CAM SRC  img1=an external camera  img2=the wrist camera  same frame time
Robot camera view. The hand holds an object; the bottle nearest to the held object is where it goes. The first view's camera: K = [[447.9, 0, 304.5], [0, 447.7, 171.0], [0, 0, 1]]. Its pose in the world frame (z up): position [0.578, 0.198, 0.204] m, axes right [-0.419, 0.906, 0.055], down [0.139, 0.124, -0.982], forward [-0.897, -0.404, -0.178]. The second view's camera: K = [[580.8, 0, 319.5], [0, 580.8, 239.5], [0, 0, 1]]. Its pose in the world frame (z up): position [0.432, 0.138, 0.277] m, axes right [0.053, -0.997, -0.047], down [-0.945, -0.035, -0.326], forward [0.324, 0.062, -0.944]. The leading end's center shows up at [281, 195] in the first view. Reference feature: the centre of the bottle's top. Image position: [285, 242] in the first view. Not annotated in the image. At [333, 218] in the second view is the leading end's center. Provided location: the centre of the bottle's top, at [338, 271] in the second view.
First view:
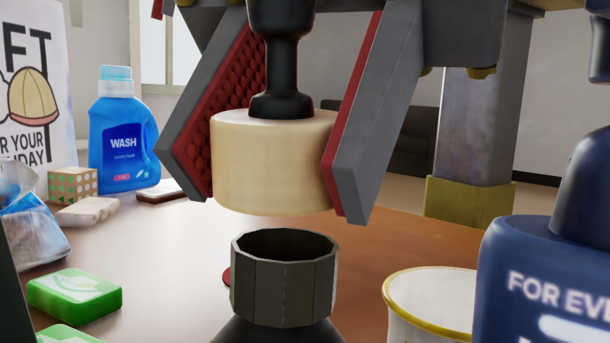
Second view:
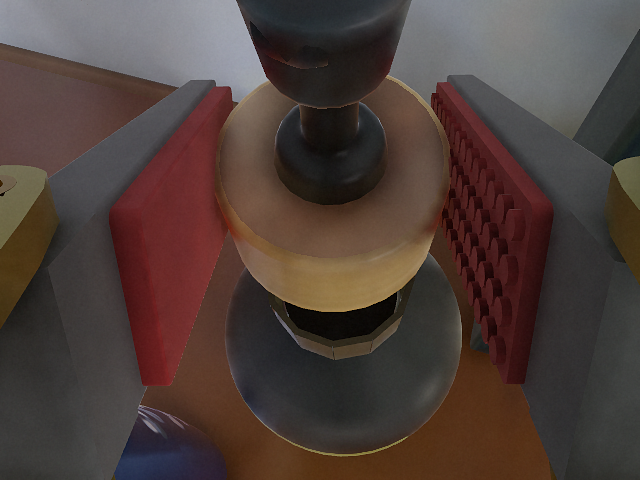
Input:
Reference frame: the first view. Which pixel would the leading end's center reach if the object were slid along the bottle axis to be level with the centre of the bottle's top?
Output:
[279, 249]
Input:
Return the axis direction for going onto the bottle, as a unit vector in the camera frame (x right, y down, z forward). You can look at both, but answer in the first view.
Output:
[-0.05, 0.98, 0.18]
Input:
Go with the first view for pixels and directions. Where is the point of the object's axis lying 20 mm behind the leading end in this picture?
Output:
[281, 123]
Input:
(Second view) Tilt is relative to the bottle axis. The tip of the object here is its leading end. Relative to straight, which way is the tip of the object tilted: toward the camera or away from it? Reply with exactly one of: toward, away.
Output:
toward
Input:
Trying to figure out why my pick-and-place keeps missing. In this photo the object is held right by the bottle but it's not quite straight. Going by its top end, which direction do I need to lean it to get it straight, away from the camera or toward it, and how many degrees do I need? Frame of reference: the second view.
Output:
Toward the camera, 5.3°
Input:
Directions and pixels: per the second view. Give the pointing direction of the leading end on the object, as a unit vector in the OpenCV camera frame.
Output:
[0.04, 0.41, 0.91]
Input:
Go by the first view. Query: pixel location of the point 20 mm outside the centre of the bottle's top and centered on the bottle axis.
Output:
[288, 176]
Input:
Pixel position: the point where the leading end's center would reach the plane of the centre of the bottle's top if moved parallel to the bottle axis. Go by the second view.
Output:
[335, 245]
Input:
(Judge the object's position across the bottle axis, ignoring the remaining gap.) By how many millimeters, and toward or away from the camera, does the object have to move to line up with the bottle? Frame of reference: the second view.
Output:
5.9 mm toward the camera.
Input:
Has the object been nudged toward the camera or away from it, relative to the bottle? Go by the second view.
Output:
Away from it
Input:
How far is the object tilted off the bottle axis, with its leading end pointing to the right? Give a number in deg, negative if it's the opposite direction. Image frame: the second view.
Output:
-0.8
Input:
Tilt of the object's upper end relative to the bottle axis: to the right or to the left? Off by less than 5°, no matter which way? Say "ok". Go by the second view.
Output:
ok
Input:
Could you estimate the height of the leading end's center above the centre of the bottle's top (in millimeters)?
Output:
15.8
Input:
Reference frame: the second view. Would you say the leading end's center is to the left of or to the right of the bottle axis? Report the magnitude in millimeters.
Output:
0.3 mm left
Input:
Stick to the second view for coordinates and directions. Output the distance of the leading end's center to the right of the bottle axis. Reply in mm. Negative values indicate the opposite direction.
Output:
-0.3
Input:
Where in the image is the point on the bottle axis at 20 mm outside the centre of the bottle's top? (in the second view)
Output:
[336, 240]
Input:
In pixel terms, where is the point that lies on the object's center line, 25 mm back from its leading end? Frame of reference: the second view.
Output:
[330, 143]
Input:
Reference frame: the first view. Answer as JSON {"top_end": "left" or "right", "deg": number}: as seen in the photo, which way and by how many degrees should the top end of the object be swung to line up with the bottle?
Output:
{"top_end": "right", "deg": 2.6}
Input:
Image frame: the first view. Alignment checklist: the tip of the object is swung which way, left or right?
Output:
right
